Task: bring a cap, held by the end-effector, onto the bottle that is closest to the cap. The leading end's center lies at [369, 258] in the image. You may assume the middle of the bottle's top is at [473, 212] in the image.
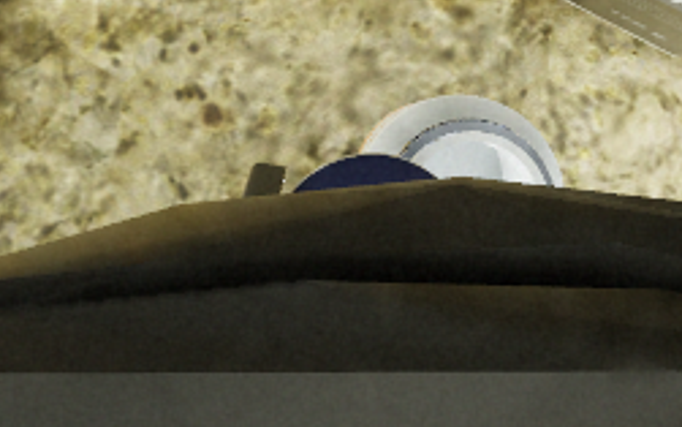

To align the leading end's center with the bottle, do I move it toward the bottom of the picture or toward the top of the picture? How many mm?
6.3 mm up

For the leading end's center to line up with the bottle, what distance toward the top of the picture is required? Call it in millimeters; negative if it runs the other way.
6.3
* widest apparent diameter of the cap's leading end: 217 px
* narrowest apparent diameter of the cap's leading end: 204 px
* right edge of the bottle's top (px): [551, 211]
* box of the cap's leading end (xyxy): [264, 152, 470, 367]
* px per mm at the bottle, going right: 4.7

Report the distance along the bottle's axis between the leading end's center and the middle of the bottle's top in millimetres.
Hard to tell when looking along the axis: roughly 0 to 20 mm. A side view would help.
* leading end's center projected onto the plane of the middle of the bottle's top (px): [367, 245]
